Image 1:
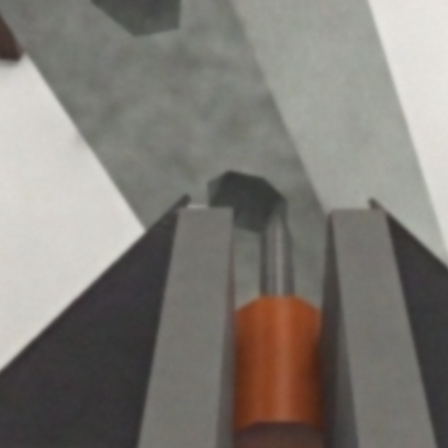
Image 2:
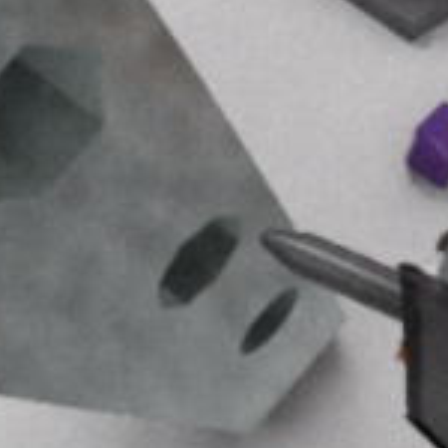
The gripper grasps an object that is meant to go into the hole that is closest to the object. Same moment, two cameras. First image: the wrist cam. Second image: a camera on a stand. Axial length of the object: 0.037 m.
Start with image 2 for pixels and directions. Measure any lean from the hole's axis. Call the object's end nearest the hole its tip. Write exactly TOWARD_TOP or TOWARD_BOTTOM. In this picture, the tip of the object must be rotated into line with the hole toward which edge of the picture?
TOWARD_TOP
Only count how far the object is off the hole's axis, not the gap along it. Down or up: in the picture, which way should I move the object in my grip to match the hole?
down
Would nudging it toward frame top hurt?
Yes
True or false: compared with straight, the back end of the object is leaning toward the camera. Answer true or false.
false
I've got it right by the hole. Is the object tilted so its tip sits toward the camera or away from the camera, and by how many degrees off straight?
Tip toward the camera, 8°
